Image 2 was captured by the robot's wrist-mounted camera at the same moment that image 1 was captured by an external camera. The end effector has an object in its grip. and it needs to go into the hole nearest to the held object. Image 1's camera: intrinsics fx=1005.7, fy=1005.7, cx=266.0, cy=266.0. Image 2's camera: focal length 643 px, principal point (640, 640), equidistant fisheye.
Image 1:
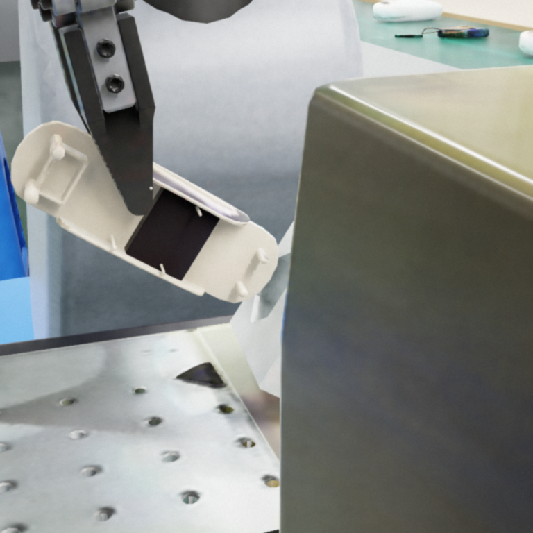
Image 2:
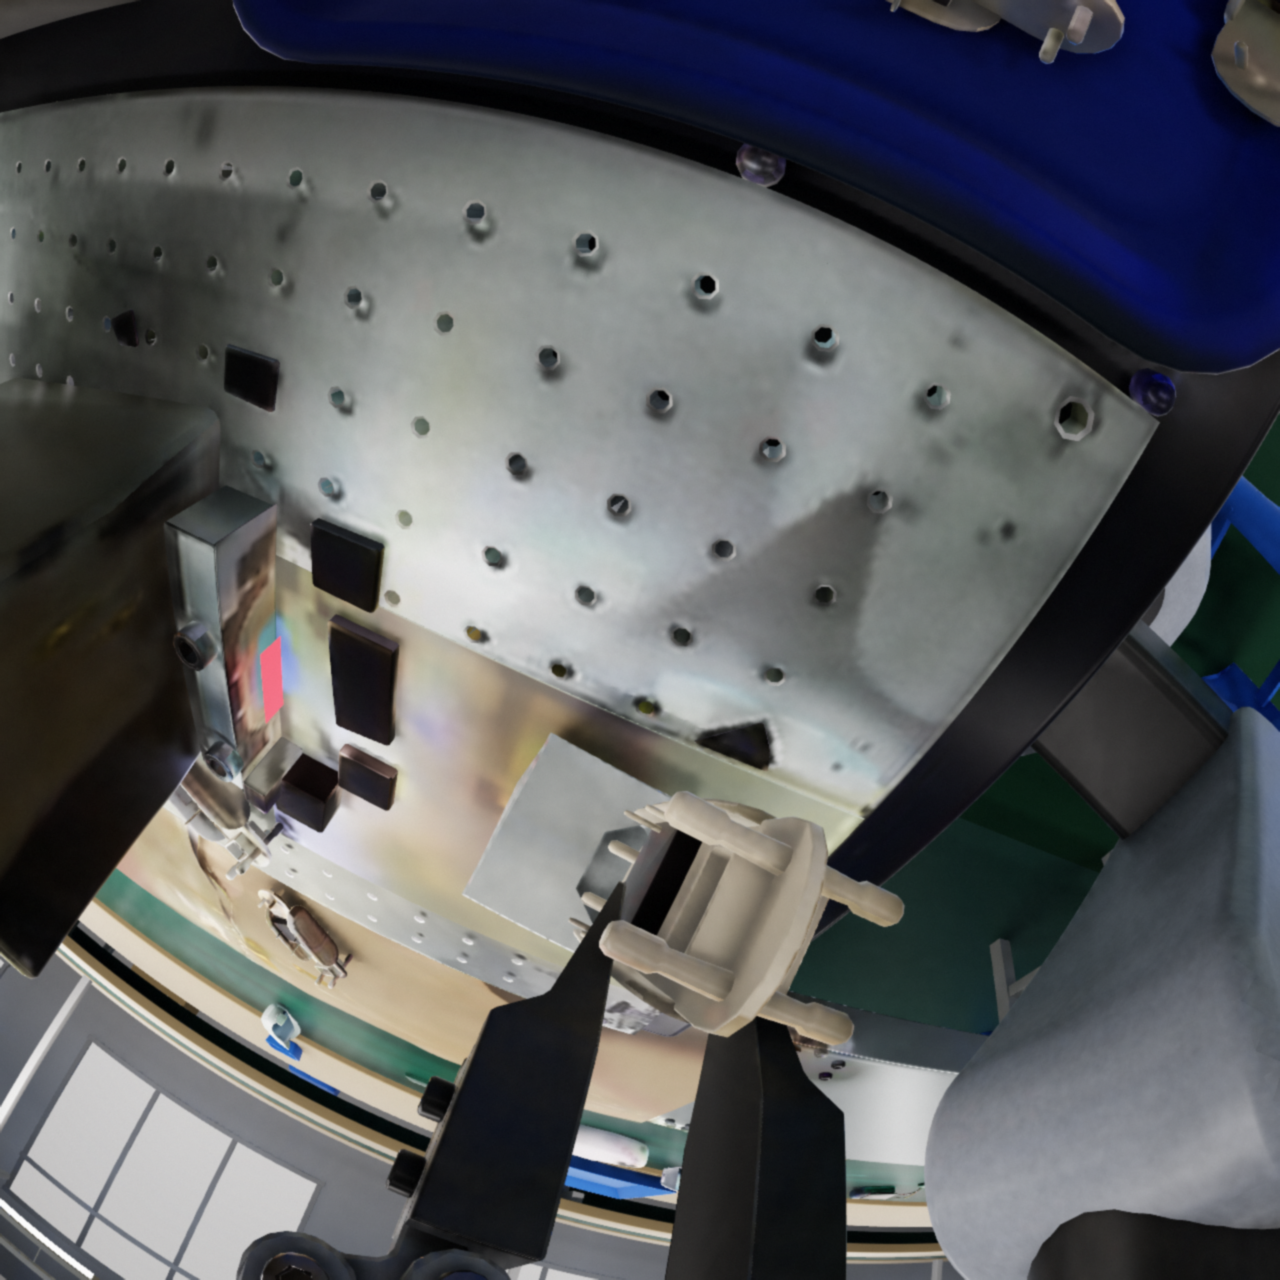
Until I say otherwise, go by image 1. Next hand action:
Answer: Move the object 1.9 mm down in the image. Then guide it straight in.
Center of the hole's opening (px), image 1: (273, 286)
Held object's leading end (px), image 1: (269, 278)
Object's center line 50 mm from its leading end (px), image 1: (141, 212)
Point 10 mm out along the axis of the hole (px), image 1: (248, 274)
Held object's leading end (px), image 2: (624, 885)
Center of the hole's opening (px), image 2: (624, 877)
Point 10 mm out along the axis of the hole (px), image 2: (632, 879)
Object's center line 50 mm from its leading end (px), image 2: (681, 903)
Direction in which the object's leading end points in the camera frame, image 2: [-0.21, 0.31, 0.93]
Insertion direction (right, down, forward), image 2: [-0.20, 0.31, 0.93]
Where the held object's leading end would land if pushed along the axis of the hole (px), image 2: (623, 884)
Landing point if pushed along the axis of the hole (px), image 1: (275, 281)
